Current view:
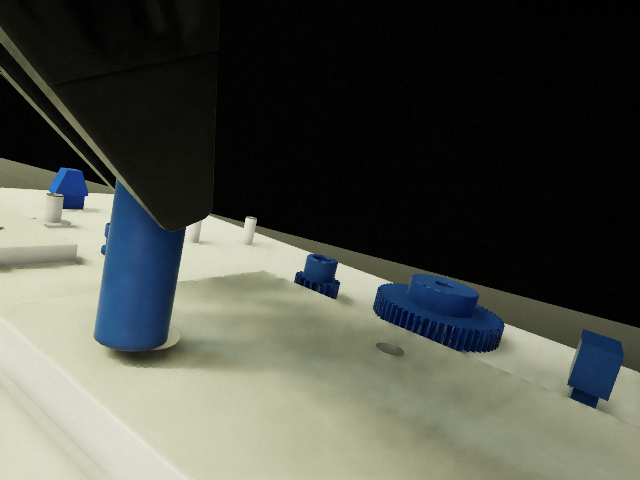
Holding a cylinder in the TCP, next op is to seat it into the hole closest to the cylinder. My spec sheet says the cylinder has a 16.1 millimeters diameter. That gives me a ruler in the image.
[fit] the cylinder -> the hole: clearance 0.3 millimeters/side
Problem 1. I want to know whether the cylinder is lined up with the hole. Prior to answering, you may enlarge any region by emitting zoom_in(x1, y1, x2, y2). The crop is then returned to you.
zoom_in(0, 150, 270, 420)
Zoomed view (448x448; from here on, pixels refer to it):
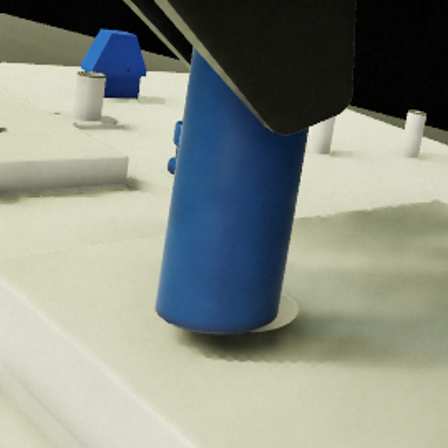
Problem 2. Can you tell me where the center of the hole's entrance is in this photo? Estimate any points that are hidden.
(240, 305)
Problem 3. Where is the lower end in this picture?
(217, 312)
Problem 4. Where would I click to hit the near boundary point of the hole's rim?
(237, 331)
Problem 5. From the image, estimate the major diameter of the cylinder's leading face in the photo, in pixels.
123 px
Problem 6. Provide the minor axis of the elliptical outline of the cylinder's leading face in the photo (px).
45 px
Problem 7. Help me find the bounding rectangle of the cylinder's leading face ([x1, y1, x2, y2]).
[154, 291, 277, 336]
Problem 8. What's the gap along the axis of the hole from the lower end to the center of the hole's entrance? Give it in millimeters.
3.0 mm
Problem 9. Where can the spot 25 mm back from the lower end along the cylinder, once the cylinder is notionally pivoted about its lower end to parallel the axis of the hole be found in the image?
(242, 142)
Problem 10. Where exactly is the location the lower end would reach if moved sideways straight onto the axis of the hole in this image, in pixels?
(243, 287)
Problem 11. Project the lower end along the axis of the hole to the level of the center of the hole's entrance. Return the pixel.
(214, 331)
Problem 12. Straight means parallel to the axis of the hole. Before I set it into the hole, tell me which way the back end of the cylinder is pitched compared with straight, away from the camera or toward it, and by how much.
Away from the camera by 4°
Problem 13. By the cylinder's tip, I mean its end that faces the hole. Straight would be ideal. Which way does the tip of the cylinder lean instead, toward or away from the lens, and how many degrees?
Toward the lens, 4°
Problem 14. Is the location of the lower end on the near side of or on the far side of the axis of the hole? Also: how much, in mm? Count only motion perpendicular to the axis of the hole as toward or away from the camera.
near side, 8.8 mm
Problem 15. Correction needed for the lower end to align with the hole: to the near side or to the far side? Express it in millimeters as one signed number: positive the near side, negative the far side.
-8.8
